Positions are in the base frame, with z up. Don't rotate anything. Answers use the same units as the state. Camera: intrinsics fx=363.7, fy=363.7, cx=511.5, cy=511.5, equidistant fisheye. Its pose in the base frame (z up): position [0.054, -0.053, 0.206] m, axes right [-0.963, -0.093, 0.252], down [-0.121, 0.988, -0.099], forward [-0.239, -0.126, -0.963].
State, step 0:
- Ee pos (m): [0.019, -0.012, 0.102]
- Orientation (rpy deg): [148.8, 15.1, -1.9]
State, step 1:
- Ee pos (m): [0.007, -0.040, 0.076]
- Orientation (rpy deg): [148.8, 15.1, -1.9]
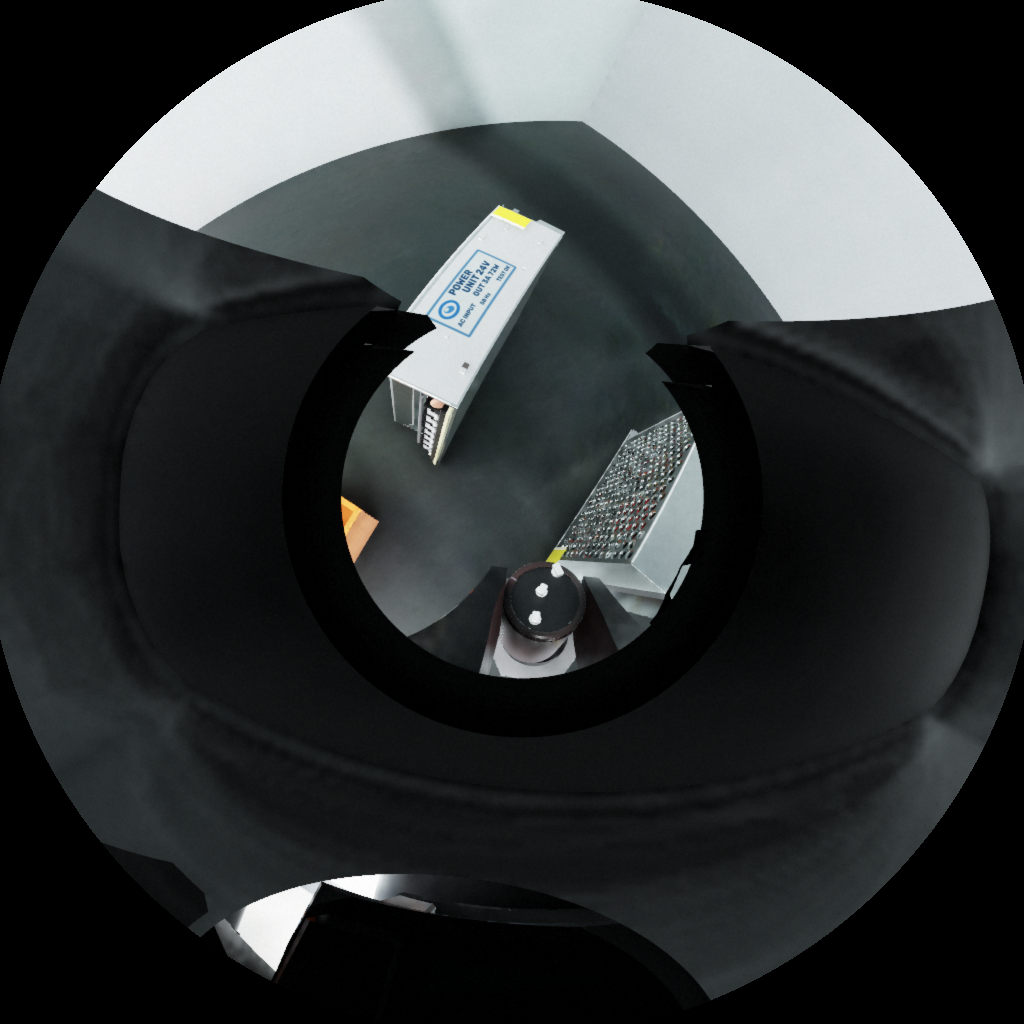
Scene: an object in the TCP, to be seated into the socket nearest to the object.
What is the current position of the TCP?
[0.007, -0.040, 0.076]
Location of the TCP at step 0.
[0.019, -0.012, 0.102]
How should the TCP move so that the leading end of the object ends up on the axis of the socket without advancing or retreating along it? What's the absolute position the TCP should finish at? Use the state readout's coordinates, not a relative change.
[0.007, -0.040, 0.076]
